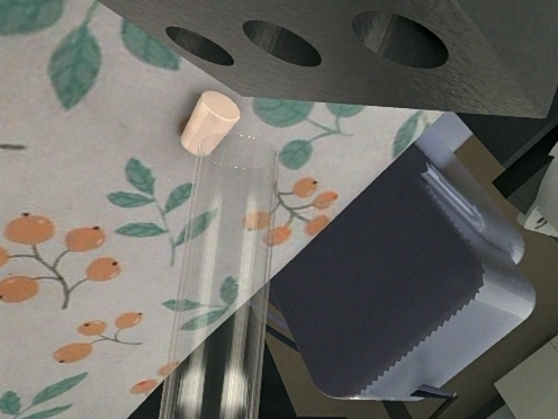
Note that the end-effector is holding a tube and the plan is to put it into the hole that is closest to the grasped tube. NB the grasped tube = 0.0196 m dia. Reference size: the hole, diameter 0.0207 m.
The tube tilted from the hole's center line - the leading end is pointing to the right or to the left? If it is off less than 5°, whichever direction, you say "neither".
Left
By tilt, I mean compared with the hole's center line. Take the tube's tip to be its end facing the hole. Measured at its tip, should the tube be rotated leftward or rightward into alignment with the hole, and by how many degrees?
Rightward, 15°
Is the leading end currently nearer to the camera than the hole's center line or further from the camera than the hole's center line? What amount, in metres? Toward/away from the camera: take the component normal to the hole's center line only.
0.0029 m further
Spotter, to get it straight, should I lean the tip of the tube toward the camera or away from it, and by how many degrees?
Toward the camera, 16°
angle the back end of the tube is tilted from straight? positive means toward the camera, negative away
+16°
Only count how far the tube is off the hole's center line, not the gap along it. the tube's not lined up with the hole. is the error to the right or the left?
to the right
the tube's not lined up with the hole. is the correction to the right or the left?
to the left
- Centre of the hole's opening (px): (282, 44)
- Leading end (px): (239, 151)
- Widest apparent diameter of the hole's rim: 87 px
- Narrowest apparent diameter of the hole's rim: 30 px
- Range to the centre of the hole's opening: 14.7 cm
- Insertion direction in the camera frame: [0.36, -0.92, 0.16]
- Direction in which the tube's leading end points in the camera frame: [0.03, -0.93, 0.36]
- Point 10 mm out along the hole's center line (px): (266, 81)
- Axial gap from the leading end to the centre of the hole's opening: 0.0278 m
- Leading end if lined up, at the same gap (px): (237, 147)
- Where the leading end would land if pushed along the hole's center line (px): (283, 50)
